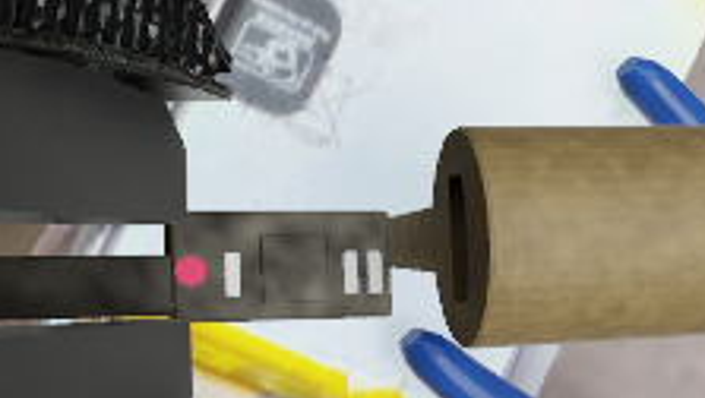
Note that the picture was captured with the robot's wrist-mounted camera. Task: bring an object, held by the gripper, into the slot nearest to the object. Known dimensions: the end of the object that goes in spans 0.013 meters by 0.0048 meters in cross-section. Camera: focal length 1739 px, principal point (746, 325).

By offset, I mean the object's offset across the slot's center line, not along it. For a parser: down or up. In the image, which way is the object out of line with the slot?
down
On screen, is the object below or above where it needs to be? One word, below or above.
below
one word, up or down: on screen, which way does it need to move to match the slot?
up
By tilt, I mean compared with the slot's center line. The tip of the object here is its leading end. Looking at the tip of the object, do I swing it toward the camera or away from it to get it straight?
Toward
